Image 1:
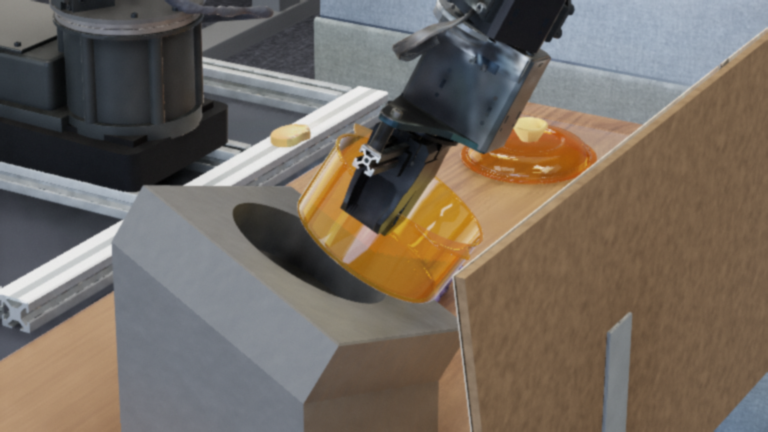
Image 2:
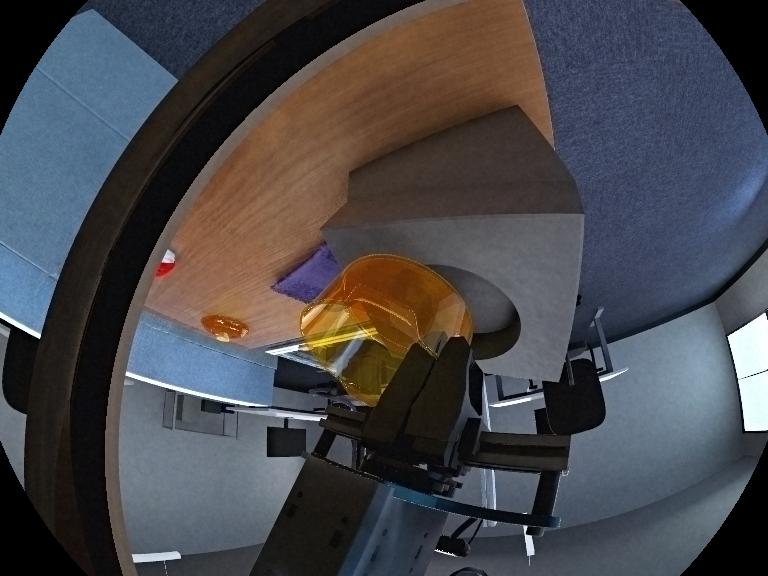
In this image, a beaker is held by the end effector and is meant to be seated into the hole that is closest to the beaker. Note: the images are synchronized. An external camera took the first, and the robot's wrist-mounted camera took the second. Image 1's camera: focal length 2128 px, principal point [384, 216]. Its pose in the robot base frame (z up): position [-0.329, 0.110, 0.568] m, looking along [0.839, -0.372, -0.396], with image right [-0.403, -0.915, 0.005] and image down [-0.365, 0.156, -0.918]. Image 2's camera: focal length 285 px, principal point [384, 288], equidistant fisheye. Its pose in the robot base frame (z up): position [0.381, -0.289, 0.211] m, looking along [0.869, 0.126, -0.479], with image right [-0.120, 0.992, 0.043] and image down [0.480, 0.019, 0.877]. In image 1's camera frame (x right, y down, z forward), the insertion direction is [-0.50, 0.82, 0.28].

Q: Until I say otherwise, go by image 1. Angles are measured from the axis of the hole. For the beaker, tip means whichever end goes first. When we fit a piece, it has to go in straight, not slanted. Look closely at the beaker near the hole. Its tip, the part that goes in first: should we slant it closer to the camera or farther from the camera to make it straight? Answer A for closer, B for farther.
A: A
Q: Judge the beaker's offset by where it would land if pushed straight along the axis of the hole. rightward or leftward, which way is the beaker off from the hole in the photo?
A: rightward
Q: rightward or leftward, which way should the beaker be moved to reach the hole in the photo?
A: leftward
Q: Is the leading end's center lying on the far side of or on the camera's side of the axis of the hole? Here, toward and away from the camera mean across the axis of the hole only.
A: far side
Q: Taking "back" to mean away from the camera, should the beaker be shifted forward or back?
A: forward
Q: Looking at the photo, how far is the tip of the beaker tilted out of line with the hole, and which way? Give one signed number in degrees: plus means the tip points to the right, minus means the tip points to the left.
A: -4.5°
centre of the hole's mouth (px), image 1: [309, 252]
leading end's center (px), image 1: [365, 251]
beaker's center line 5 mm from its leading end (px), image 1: [371, 243]
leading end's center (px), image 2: [403, 313]
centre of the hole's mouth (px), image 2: [449, 320]
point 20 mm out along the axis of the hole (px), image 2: [438, 348]
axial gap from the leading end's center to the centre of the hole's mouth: 10.7 mm
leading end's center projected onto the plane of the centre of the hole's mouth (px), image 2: [410, 299]
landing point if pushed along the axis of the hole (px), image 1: [354, 269]
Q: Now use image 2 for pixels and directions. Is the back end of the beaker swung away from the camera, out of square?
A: No
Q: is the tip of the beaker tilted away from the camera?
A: yes
